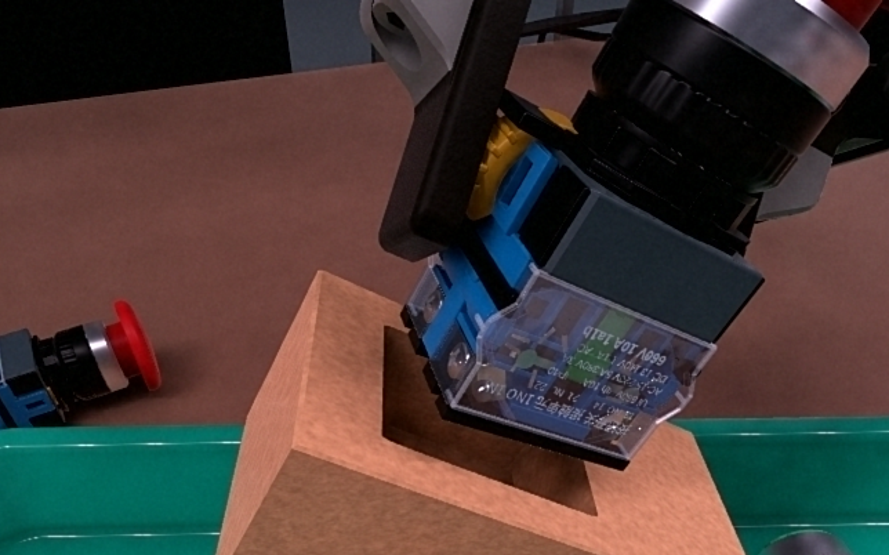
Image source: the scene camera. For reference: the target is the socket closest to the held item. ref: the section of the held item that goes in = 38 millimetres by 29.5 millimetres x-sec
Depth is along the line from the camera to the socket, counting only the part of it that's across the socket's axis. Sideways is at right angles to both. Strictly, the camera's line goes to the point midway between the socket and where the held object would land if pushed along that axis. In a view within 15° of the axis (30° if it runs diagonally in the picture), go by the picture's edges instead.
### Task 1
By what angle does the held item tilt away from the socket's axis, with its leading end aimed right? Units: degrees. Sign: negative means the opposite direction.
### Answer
+3

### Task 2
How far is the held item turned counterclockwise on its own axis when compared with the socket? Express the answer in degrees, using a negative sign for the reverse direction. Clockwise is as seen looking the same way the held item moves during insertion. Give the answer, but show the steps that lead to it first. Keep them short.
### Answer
Across its leading end, its midline runs from x=417, y=363 to x=588, y=418
Matched to the socket, that would run from x=415, y=353 to x=593, y=428
So it's rolled about 10° counterclockwise
=> +10

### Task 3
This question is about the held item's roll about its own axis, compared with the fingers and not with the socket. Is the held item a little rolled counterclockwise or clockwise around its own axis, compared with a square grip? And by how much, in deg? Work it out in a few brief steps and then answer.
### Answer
Across its leading end, its midline runs from x=417, y=363 to x=588, y=418
Square in the fingers, that would run from x=415, y=354 to x=593, y=426
So it's rolled about 8° counterclockwise
=> 8° counterclockwise

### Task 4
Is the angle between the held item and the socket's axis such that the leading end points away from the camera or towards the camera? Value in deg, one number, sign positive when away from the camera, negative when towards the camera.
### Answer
-6

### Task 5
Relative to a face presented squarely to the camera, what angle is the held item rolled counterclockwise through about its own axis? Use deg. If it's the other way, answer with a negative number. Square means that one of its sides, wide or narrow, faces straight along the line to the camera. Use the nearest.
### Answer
+35

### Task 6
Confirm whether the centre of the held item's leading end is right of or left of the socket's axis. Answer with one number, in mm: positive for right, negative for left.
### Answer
+0.3

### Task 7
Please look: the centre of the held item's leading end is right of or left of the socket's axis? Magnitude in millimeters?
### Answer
0.3 mm right
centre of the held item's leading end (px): x=508, y=392
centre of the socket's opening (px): x=487, y=417
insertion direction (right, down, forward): [-0.48, 0.67, 0.56]
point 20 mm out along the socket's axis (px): x=554, y=327
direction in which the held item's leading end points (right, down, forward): [-0.47, 0.74, 0.47]

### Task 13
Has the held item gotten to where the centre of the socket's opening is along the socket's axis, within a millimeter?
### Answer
no
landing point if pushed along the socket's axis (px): x=489, y=418
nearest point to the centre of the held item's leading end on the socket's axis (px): x=507, y=391
